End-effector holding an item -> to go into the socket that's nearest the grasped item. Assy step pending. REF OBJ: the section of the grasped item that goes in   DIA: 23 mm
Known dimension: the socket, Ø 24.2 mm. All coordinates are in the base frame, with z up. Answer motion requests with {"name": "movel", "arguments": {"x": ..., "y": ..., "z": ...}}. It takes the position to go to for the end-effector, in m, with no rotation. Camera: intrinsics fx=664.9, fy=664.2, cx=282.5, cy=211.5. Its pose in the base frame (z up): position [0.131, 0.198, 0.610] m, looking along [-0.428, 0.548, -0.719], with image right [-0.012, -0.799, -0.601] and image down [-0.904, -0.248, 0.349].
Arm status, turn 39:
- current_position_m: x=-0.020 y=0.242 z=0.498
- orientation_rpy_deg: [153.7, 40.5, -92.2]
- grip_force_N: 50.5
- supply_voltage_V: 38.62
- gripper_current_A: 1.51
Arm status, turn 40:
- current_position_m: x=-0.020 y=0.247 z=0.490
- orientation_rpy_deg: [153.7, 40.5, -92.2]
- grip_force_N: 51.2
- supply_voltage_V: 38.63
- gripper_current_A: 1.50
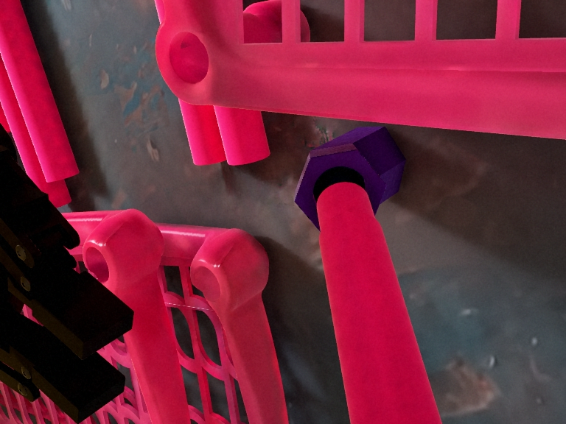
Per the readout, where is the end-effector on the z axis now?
0.490
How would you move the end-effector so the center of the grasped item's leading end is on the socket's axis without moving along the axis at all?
{"name": "movel", "arguments": {"x": -0.017, "y": 0.248, "z": 0.490}}
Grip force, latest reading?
51.2 N
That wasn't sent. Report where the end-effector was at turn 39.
x=-0.020 y=0.242 z=0.498
